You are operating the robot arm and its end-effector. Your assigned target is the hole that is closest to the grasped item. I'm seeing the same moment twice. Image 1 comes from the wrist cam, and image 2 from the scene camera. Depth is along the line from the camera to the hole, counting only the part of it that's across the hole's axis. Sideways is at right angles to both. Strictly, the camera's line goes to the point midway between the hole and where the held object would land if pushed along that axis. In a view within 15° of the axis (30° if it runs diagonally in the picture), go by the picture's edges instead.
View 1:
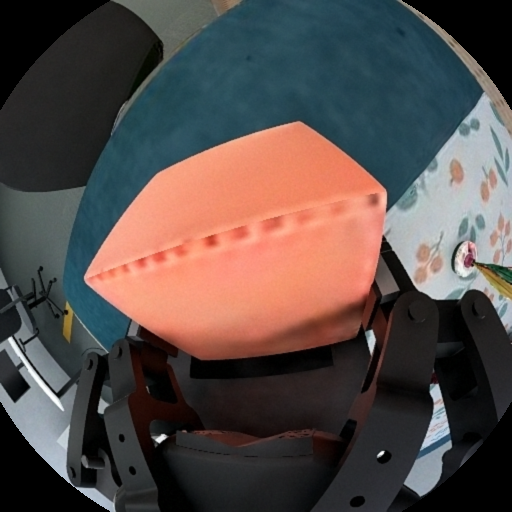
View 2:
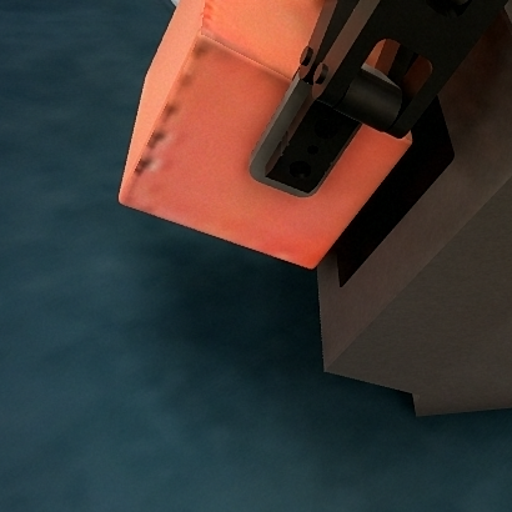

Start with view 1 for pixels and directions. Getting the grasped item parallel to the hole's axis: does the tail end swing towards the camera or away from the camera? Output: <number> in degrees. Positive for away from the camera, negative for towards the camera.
0
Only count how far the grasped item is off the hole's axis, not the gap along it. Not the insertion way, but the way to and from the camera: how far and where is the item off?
1.8 mm too far from the camera
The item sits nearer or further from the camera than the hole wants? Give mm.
Further, 1.8 mm.
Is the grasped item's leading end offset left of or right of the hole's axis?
right
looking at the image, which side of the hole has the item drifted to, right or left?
right
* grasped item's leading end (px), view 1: (269, 292)
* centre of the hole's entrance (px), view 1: (253, 314)
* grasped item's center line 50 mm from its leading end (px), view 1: (230, 216)
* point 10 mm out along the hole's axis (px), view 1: (247, 305)
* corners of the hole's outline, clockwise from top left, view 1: (201, 278), (310, 251), (337, 364), (189, 378)
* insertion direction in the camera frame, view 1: [0.32, 0.64, 0.70]
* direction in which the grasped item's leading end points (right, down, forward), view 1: [0.31, 0.66, 0.69]
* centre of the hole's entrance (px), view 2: (380, 158)
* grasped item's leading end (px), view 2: (352, 147)
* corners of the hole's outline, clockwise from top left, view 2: (419, 32), (455, 157), (339, 289), (327, 159)
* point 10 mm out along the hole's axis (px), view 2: (357, 147)
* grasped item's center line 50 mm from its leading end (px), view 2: (222, 85)
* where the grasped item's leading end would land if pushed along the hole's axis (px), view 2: (366, 154)
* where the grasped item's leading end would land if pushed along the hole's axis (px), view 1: (272, 298)
